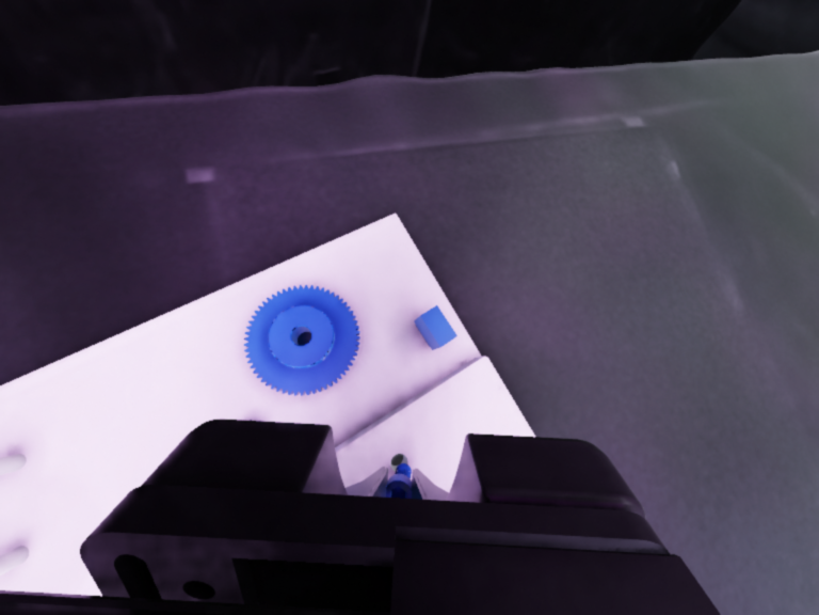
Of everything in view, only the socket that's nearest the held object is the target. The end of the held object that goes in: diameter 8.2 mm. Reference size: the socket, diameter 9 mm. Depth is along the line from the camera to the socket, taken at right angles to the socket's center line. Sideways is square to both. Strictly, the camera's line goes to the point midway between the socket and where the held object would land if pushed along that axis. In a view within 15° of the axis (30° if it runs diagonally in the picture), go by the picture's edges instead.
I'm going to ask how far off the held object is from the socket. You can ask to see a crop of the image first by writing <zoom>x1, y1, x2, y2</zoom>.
<zoom>360, 430, 470, 540</zoom>
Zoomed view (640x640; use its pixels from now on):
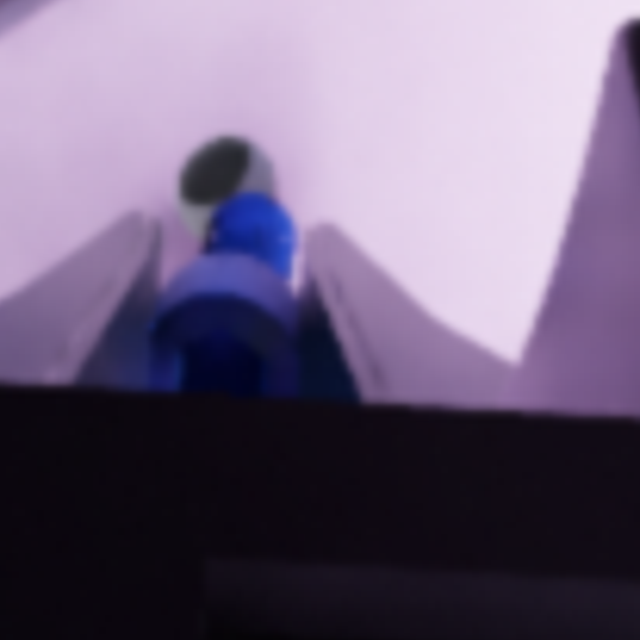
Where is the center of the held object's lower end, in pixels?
(251, 238)
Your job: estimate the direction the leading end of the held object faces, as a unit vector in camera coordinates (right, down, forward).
[0.08, 0.14, 0.99]
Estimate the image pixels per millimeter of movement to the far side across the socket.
11.2
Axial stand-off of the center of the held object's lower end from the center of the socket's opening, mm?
2.9 mm
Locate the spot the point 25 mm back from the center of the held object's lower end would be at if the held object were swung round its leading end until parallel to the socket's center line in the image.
(308, 332)
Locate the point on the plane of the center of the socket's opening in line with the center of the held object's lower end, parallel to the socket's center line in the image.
(246, 229)
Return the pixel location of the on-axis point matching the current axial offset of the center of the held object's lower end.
(232, 199)
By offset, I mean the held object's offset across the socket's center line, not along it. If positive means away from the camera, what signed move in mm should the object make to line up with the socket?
-3.8 mm
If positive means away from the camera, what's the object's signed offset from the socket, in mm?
+3.8 mm
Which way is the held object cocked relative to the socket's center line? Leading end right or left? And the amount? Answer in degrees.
Right, 16 deg
